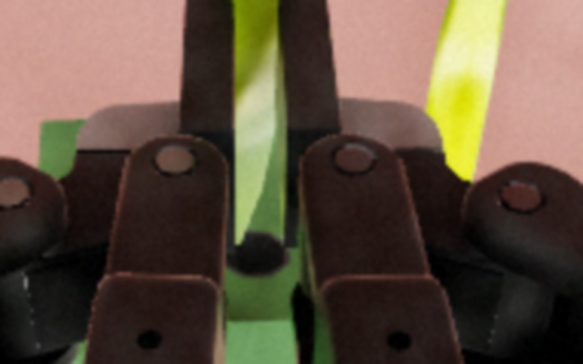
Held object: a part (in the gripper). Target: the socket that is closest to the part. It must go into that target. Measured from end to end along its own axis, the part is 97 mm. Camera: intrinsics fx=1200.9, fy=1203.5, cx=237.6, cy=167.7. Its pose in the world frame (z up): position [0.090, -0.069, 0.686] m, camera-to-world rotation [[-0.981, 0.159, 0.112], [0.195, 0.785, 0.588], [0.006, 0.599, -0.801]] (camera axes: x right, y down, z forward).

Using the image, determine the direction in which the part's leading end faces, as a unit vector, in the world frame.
[0.22, 0.95, -0.22]

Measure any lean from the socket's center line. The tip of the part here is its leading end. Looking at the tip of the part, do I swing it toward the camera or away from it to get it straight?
Toward

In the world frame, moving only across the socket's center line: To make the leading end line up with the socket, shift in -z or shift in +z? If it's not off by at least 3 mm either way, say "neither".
neither

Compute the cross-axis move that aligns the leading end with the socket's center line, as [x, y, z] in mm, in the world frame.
[-2.9, 0.7, 0.5]
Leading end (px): (236, 243)
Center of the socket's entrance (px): (253, 253)
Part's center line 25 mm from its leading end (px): (242, 148)
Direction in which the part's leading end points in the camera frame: [-0.03, 0.65, 0.76]
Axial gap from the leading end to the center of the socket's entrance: 1.9 mm
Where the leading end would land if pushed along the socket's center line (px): (236, 251)
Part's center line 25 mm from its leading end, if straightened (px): (240, 125)
